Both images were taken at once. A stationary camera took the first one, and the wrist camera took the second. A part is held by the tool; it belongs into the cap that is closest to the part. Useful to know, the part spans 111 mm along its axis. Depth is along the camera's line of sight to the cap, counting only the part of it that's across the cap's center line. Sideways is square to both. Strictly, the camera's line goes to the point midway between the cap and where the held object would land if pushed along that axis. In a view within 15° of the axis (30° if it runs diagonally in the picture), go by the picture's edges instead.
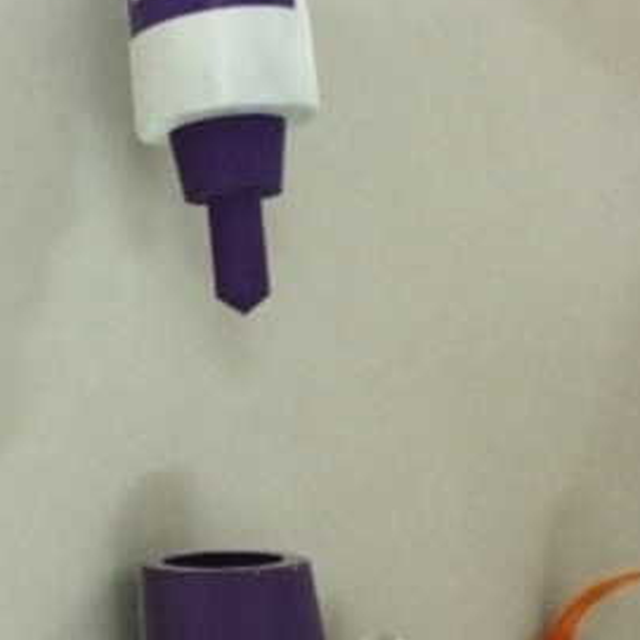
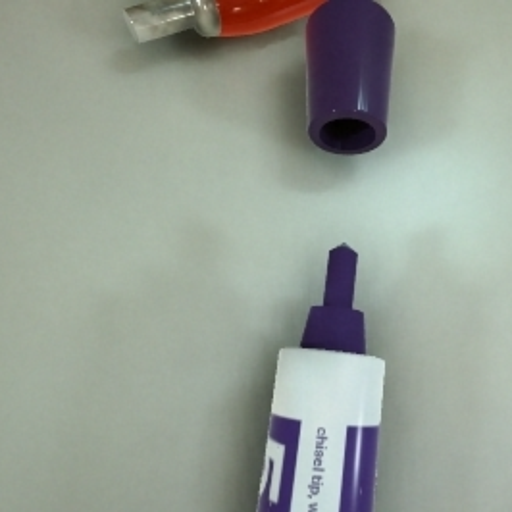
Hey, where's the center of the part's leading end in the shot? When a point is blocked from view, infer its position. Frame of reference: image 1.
(245,316)
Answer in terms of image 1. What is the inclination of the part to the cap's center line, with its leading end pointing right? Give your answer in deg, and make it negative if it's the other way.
-1.3
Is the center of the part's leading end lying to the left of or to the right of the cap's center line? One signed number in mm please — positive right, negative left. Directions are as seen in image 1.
5
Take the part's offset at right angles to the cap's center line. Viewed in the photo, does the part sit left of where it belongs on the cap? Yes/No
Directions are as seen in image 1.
No
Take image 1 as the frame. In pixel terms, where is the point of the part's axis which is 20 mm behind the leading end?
(225,118)
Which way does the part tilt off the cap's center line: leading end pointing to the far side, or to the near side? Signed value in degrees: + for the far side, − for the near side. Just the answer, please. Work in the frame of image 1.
-4.2
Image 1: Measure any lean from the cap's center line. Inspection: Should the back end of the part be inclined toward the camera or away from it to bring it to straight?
The back end should be inclined 4.2° toward the camera.
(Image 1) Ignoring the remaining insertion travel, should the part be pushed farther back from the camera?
Yes.
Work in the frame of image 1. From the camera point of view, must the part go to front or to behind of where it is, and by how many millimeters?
To behind, 1 mm
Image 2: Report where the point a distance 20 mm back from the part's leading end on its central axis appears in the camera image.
(331,360)
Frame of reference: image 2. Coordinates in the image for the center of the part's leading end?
(344,242)
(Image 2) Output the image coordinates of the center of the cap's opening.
(347,135)
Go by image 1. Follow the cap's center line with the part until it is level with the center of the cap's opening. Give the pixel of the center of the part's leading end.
(275,560)
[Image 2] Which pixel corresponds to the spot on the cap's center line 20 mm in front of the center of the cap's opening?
(344,231)
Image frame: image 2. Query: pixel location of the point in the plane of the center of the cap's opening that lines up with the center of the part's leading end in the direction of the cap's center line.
(348,120)
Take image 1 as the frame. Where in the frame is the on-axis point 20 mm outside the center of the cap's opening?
(197,357)
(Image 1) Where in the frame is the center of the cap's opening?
(221,559)
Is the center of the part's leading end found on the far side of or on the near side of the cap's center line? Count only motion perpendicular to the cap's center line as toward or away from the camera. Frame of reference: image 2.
Near side
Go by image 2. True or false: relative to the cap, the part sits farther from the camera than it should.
False
